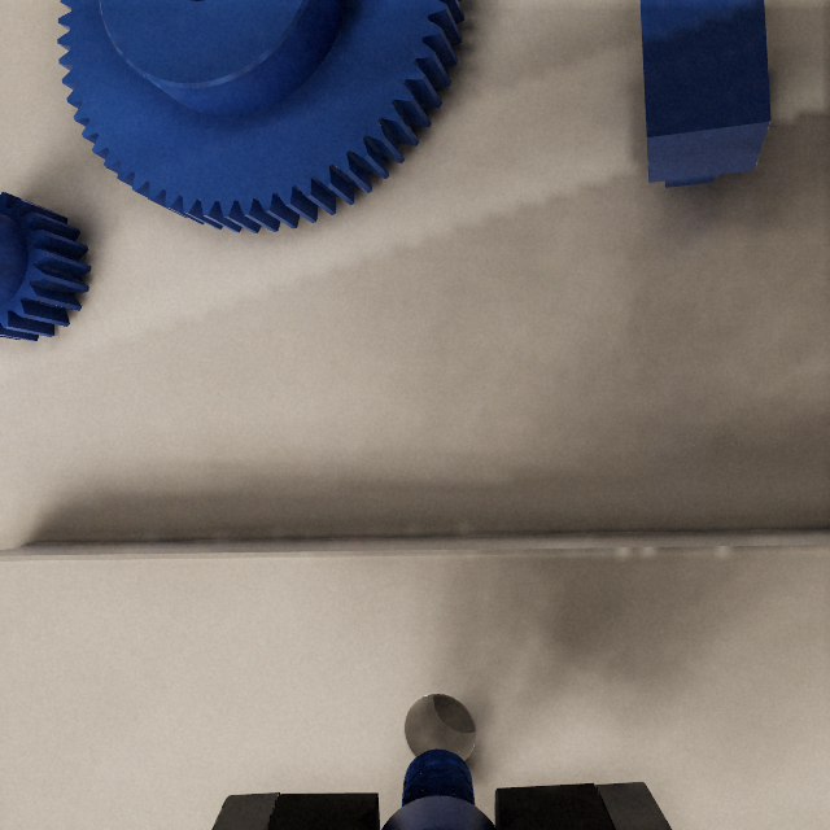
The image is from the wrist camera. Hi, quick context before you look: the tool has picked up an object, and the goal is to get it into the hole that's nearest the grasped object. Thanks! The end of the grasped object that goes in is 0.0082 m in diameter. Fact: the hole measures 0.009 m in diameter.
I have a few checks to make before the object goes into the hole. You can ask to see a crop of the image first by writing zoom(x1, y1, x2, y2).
zoom(310, 590, 550, 830)
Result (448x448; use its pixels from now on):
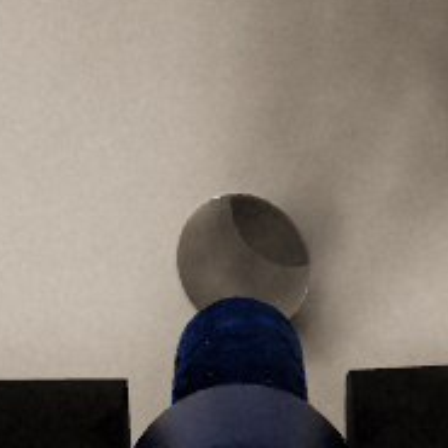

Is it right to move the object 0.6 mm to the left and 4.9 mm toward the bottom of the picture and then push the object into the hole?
Not yet. That move goes the wrong way. Tilt the object's rear end 15 deg to the left, pivoting on its leading end. Shift the object 0.6 mm to the left and 4.9 mm toward the top of the picture. Then guide it straight in.

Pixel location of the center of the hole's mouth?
x=242, y=263

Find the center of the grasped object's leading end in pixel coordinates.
x=238, y=358

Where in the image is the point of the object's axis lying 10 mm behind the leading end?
x=240, y=423

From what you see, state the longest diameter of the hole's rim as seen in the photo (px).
140 px

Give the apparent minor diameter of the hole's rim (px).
126 px

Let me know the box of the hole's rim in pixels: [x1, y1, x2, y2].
[178, 195, 307, 332]

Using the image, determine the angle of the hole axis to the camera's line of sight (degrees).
23 deg

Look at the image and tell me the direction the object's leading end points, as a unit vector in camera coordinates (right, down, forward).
[0.02, 0.06, 1.00]

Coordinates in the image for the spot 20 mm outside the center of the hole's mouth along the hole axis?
x=150, y=378

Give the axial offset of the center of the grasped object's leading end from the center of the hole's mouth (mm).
3.3 mm

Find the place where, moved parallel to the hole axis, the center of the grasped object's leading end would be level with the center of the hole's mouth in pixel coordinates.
x=251, y=340

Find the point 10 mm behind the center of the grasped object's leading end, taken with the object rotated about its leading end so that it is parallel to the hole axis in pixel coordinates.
x=195, y=421

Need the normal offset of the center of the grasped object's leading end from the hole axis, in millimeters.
5.0 mm
